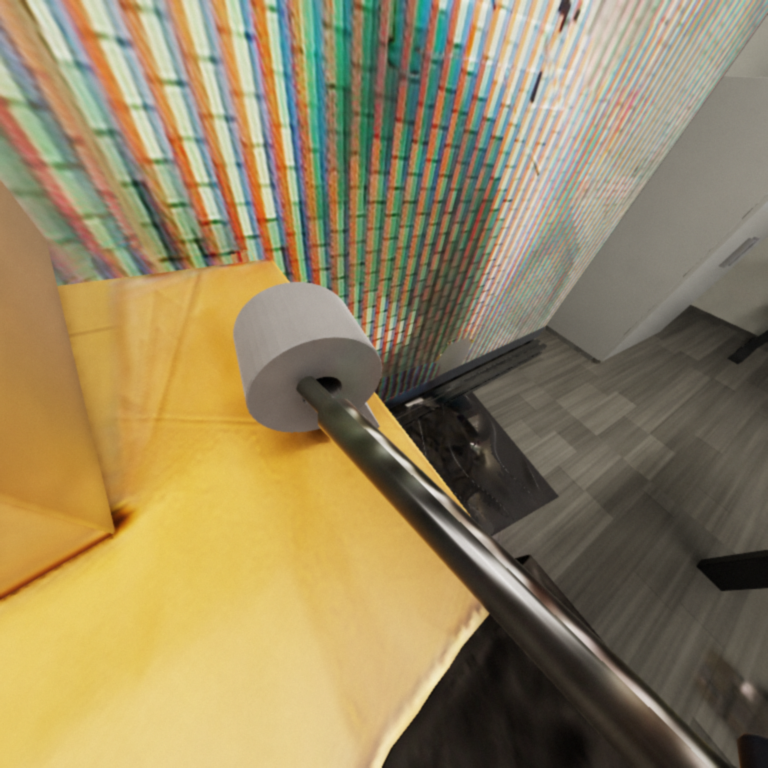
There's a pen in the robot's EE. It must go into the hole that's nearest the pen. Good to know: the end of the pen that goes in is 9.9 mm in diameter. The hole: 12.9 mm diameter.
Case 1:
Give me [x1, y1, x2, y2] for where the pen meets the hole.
[260, 320, 460, 520]
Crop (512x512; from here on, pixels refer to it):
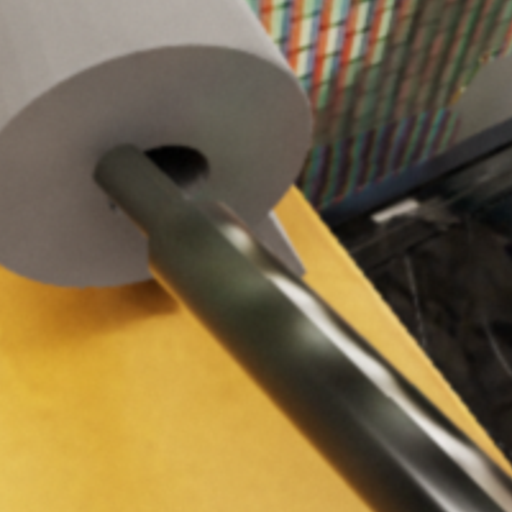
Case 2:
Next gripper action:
Tilt the pen's rear end 18° left, pivoting on its leading end. Shift the pen 4 mm right and 8 mm farther from the camera. Then slide it straight in.
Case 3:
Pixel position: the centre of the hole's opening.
(159, 183)
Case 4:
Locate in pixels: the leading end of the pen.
(117, 165)
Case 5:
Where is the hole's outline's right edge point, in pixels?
(208, 163)
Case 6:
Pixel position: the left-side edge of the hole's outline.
(107, 203)
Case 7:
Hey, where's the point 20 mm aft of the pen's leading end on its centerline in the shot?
(233, 283)
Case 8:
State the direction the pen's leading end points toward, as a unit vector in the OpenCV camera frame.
[-0.70, -0.58, 0.43]
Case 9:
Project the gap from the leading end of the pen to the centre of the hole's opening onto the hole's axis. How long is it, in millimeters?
2 mm
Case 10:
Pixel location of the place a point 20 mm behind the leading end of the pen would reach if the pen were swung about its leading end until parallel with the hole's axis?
(175, 316)
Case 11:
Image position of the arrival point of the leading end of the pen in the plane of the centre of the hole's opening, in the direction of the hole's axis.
(113, 155)
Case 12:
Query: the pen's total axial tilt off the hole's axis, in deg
18
